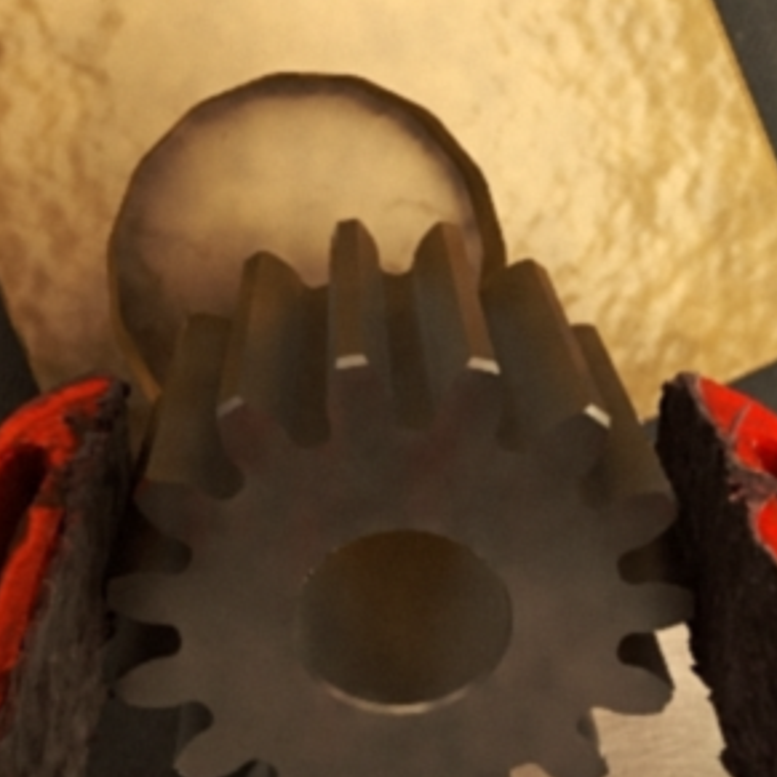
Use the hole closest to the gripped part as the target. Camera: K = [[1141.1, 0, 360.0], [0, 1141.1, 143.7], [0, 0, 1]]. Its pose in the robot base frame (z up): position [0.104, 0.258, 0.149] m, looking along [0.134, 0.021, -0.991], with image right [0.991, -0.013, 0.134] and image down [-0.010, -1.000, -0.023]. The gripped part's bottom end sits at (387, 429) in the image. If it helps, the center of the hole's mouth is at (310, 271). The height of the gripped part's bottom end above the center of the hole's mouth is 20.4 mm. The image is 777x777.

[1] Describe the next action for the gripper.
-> Swing the gripped part's tail end 6.2° to the right and 19.0° toward the top of the picture, pivoting on its leading end. Shift the gripped part 5.2 mm to the left and 12.8 mm toward the top of the picture. Then slide it straight in.
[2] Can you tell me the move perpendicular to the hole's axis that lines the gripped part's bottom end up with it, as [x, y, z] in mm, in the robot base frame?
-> [-5.0, 12.9, 0.0]
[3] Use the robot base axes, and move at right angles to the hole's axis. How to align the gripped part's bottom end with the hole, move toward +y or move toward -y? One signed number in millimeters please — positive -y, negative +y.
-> -12.9
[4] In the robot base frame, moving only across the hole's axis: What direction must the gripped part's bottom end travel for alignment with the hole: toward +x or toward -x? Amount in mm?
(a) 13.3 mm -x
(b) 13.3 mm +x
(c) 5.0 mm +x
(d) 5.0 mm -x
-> d
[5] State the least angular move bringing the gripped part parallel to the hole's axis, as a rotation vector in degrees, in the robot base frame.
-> [-19, 7, 0]
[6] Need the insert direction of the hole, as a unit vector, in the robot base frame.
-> [0.00, 0.00, -1.00]
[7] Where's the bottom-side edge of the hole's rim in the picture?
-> (310, 474)
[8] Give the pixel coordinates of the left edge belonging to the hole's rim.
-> (105, 273)
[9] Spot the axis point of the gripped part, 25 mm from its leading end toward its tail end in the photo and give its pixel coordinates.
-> (401, 621)
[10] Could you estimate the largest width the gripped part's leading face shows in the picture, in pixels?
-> 462 px
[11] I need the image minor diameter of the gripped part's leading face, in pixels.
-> 401 px
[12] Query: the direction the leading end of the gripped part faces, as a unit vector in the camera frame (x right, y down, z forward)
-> [-0.02, -0.30, 0.95]
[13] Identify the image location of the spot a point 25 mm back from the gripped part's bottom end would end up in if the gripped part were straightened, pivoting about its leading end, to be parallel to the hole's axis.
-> (442, 510)
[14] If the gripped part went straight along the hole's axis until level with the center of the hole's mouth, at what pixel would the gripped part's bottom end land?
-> (357, 387)
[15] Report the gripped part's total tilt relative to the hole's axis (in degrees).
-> 20.0°
